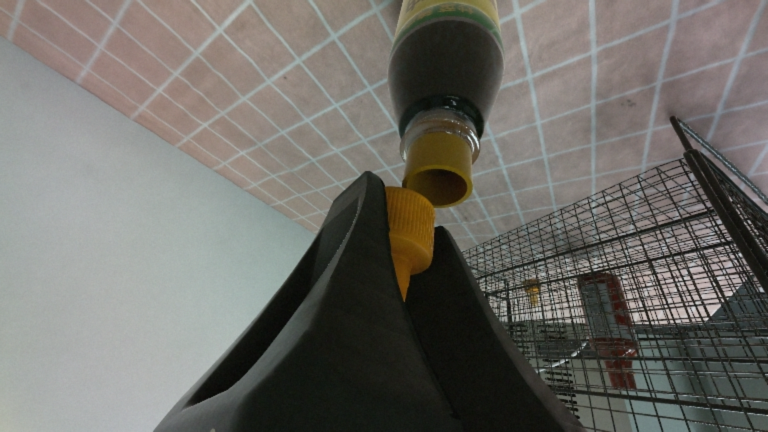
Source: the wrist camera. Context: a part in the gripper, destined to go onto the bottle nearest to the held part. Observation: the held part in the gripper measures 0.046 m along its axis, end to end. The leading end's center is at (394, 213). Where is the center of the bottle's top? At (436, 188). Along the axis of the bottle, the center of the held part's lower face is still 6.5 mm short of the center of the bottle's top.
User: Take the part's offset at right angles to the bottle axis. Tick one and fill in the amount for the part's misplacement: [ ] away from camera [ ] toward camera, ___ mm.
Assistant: Away from camera, 9 mm

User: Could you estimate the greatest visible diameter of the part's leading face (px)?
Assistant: 81 px

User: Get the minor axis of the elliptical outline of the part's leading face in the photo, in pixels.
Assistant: 50 px

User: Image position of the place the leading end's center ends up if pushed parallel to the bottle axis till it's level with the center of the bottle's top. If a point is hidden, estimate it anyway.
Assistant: (396, 199)

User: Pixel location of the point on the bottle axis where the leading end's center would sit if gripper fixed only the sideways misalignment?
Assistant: (435, 203)

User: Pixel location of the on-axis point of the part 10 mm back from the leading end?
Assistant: (391, 235)

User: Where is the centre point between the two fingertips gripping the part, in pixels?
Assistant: (390, 219)

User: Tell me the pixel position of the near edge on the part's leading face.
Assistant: (394, 185)

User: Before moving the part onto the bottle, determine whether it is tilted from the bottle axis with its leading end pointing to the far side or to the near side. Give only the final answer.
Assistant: Far side

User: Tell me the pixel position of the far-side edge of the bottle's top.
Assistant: (432, 208)

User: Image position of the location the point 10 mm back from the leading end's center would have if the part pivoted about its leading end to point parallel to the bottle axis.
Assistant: (391, 236)
